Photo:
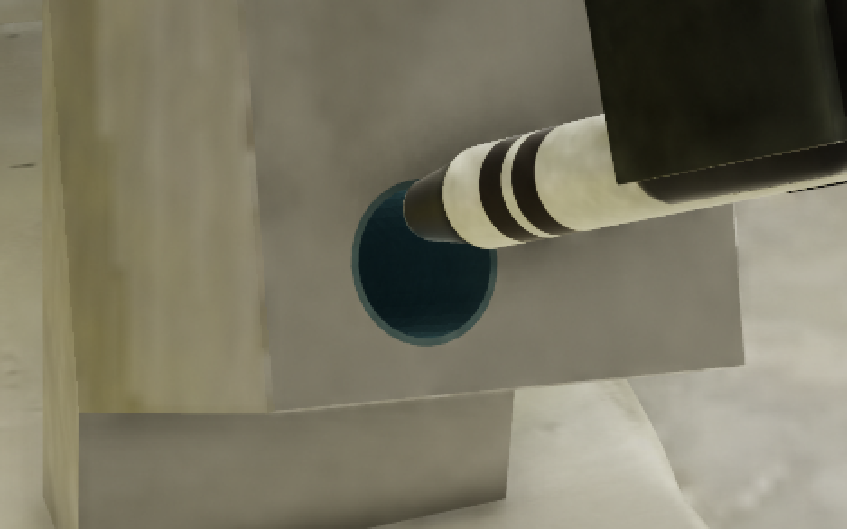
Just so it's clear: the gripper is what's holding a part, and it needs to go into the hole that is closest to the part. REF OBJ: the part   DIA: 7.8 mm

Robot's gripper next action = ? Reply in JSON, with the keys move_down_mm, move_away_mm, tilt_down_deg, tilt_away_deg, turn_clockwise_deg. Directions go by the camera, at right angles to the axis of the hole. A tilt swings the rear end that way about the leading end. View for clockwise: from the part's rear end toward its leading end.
{"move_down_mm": 4.1, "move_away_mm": 5.7, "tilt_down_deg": 3, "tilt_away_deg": -4, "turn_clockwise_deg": 0}
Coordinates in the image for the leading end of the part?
(423,211)
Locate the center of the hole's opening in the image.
(425,262)
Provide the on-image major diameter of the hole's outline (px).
152
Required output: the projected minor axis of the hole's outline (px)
132
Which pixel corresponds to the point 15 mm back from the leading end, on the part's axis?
(534,186)
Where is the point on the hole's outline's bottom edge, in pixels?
(434,337)
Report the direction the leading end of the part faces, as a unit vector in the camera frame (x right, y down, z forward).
[-0.58, 0.10, 0.81]
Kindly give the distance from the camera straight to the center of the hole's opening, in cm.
21.8 cm
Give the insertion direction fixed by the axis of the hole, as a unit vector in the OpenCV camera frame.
[-0.53, 0.04, 0.85]
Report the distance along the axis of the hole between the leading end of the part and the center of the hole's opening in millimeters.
10.6 mm
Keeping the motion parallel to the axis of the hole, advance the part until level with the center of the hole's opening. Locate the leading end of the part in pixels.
(359,219)
